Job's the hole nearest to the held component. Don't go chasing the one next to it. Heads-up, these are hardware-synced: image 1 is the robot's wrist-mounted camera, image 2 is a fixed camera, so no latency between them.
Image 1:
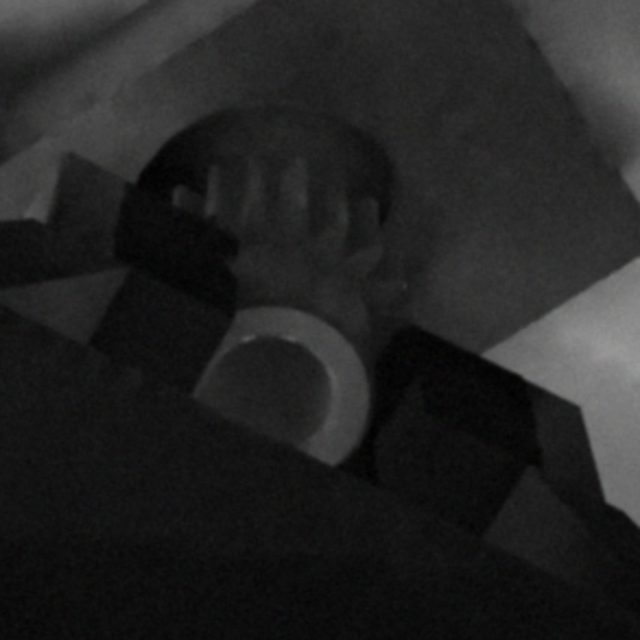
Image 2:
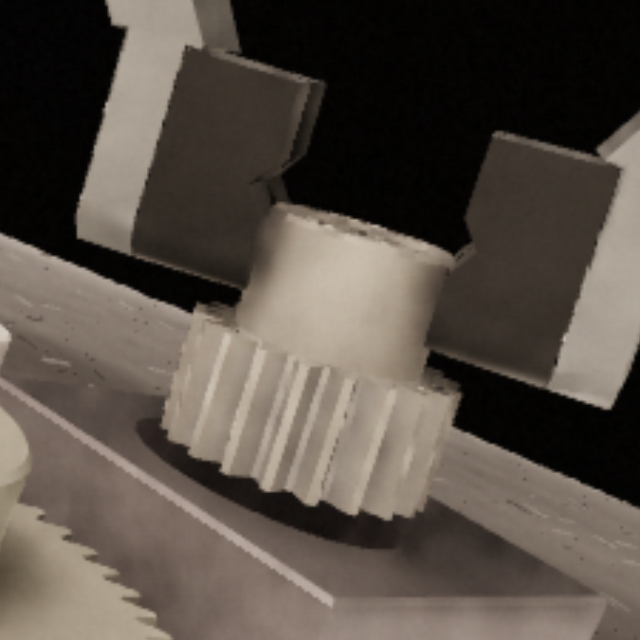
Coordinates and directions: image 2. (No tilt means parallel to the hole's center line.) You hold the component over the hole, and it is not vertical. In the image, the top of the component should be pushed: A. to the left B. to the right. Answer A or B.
B
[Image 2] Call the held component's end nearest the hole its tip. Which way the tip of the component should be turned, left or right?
It should be turned to the left.
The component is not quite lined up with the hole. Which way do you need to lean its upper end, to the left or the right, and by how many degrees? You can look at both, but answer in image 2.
To the right, 5°
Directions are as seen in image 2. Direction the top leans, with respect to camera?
Toward the camera.
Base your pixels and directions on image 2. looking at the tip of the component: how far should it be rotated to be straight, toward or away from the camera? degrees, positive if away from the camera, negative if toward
-2°
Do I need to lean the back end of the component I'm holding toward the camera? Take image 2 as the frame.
No.
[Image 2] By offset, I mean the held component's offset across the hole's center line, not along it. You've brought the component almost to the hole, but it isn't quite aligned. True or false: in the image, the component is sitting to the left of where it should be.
False
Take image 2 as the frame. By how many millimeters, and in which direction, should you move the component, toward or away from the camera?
2.7 mm away from the camera
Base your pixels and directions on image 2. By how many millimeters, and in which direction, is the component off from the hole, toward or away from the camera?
2.7 mm toward the camera
